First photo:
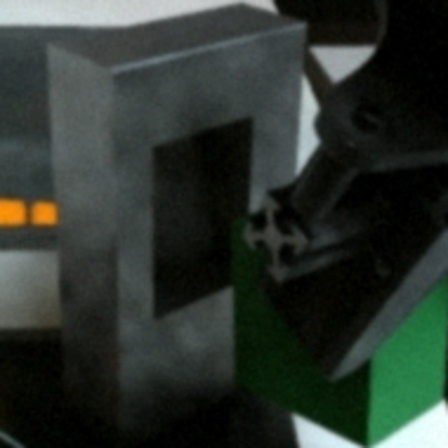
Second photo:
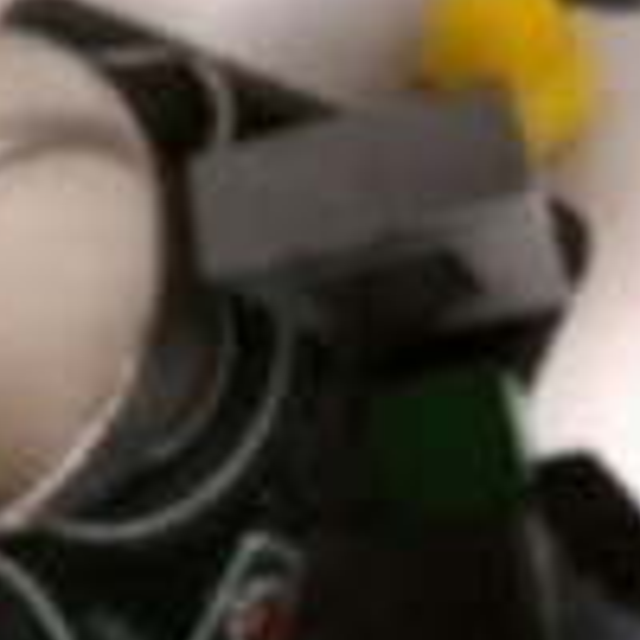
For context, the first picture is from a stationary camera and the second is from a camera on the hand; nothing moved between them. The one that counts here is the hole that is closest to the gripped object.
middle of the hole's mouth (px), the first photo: [203, 218]
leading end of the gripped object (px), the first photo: [273, 285]
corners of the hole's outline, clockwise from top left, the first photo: [152, 146], [253, 115], [246, 279], [153, 320]
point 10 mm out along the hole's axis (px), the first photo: [233, 233]
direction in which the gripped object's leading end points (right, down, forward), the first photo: [-0.71, -0.27, 0.65]
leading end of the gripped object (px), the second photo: [449, 391]
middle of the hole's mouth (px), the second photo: [401, 290]
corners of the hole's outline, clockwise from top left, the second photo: [297, 287], [455, 247], [488, 293], [358, 325]
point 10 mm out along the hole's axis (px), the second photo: [411, 340]
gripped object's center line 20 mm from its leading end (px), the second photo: [471, 495]
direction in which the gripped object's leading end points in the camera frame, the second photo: [-0.20, -0.87, 0.45]
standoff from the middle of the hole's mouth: 19.6 mm
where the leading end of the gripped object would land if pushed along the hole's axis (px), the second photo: [429, 296]
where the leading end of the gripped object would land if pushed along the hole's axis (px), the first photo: [213, 253]
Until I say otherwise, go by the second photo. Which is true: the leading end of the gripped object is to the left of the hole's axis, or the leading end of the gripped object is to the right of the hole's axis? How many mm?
right, 5.2 mm
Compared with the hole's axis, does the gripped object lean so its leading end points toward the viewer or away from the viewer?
away
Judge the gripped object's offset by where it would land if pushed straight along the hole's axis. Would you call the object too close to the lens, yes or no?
No
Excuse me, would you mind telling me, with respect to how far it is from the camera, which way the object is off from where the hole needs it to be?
Too far from the camera
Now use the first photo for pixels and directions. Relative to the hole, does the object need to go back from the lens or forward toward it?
Forward toward the lens, 9.0 mm.
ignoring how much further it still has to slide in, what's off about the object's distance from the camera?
it's too far
